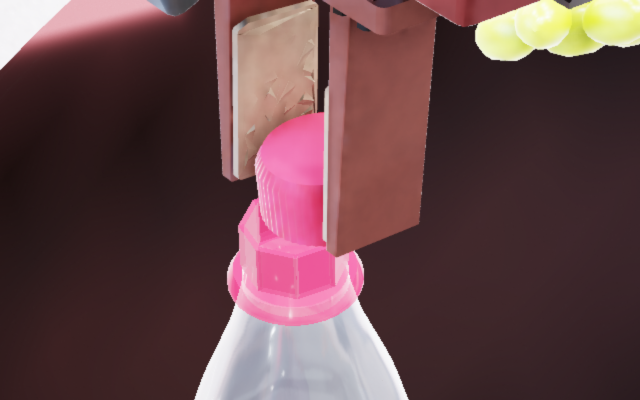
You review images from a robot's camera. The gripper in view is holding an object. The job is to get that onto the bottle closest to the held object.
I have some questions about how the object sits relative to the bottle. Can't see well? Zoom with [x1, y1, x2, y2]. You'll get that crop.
[210, 60, 480, 330]
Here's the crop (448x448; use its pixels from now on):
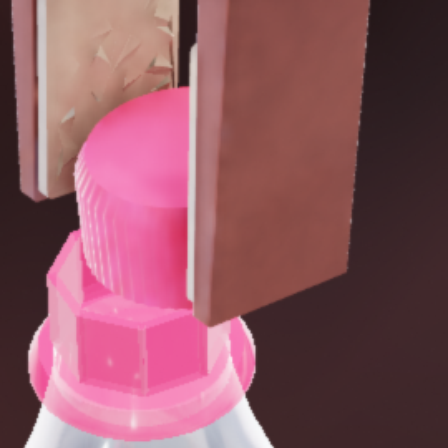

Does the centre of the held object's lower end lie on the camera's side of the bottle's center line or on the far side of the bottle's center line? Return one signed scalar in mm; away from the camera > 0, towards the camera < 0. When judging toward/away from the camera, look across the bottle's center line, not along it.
-1.6

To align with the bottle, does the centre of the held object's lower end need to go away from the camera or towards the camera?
Away

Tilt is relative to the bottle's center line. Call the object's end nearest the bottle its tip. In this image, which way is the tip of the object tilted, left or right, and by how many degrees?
Right, 3.4 degrees

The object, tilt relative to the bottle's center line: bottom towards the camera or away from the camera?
Towards

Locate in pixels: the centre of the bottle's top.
(137,269)

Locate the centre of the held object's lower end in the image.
(194,239)

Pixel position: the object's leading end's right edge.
(305,230)

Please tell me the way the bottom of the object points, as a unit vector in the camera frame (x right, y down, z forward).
[0.09, 0.79, 0.61]

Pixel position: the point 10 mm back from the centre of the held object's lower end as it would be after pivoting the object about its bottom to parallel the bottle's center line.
(192,183)

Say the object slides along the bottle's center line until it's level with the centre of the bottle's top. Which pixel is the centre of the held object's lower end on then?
(195,275)

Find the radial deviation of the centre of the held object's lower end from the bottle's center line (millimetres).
8.1
